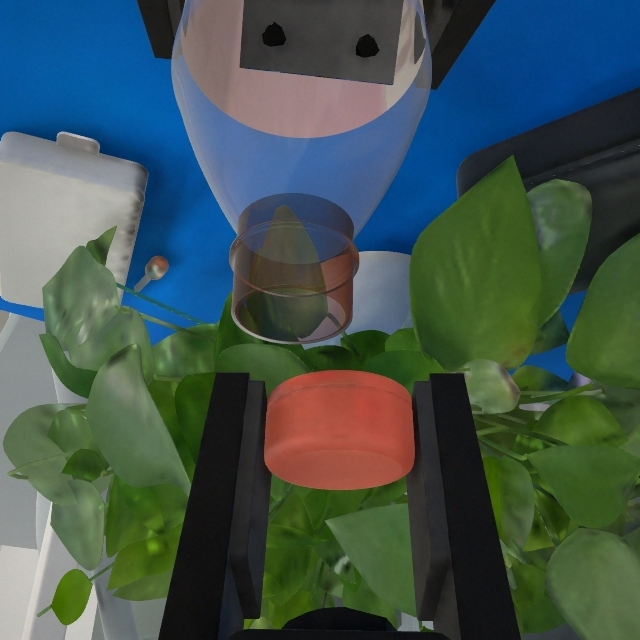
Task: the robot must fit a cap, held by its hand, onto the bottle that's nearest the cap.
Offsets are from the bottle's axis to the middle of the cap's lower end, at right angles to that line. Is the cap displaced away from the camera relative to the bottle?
Yes
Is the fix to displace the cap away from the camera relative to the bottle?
No
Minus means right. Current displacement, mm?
-10 mm
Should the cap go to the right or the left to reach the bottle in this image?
The left
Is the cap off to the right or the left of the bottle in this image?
The right
